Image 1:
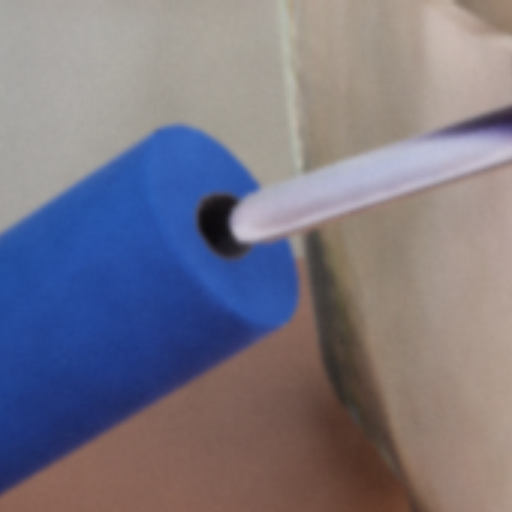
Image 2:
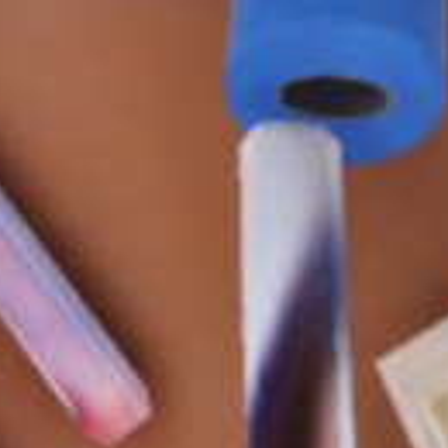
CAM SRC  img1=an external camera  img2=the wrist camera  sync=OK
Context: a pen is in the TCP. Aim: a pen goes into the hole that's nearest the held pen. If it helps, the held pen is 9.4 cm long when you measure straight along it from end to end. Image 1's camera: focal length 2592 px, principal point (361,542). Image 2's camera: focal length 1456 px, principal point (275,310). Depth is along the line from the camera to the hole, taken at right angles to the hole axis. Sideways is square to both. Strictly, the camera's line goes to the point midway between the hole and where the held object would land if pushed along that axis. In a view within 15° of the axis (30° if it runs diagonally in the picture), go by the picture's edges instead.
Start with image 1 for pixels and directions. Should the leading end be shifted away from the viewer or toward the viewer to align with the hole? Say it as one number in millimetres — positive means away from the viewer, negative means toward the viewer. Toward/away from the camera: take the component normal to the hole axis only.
4.0
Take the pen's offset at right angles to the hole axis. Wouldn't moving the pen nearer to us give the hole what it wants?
No
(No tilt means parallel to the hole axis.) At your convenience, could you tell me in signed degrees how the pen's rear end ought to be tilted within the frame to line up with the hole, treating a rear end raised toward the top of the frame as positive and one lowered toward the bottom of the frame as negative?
+12°
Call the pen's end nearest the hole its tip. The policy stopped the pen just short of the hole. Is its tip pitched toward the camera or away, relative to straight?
Its tip is pitched toward the camera.
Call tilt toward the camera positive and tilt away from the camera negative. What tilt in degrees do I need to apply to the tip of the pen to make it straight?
-5°
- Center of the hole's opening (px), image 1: (226,225)
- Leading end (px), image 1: (242,223)
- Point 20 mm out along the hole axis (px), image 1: (405,112)
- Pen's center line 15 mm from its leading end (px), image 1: (400,168)
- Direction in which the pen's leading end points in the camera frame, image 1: [-0.90, 0.27, 0.35]
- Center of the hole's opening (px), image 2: (334,97)
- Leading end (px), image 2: (288,128)
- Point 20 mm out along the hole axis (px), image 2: (326,281)
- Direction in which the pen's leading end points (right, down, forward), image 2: [-0.02, -0.94, 0.33]
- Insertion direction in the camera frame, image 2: [0.06, -0.85, 0.52]
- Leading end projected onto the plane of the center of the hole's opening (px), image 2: (290,99)
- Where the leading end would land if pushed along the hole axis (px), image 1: (212,242)
